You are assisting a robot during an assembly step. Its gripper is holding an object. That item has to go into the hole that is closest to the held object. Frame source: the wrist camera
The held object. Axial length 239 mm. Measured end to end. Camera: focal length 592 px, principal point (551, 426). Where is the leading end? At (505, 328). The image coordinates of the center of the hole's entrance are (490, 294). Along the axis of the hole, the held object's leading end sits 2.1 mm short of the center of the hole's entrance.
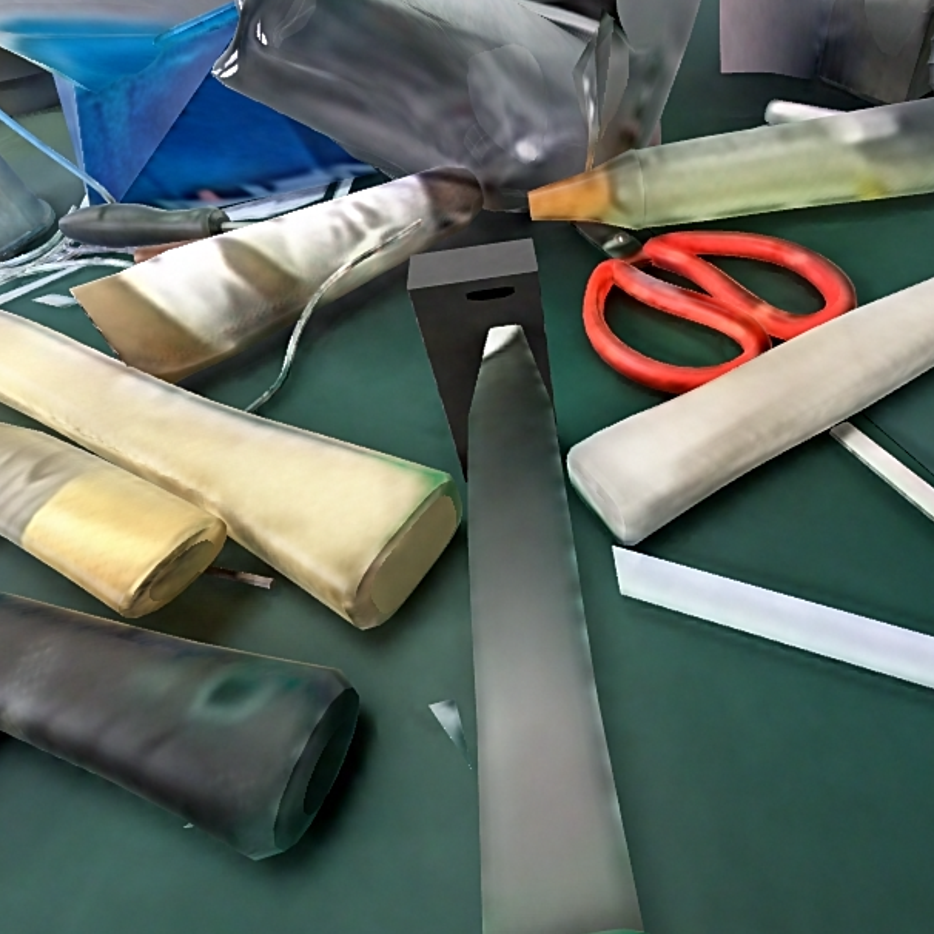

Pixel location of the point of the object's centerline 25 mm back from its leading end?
(513, 389)
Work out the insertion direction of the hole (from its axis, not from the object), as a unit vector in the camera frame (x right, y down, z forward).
[-0.12, -0.69, 0.71]
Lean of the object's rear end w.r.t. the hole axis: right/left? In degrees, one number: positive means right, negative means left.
1
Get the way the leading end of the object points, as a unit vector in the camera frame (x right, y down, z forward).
[-0.13, -0.68, 0.72]
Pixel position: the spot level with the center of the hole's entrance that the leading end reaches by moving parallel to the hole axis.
(504, 324)
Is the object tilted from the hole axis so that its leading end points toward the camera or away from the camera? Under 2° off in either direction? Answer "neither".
neither
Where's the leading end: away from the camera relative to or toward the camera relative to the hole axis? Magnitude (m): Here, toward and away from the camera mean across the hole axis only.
0.0093 m away
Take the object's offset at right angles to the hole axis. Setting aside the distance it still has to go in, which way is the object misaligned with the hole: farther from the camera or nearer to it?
Farther
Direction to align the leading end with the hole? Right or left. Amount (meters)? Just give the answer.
0.0029 m left
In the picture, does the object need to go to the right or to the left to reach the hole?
It needs to go to the left.
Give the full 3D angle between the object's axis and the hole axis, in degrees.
1
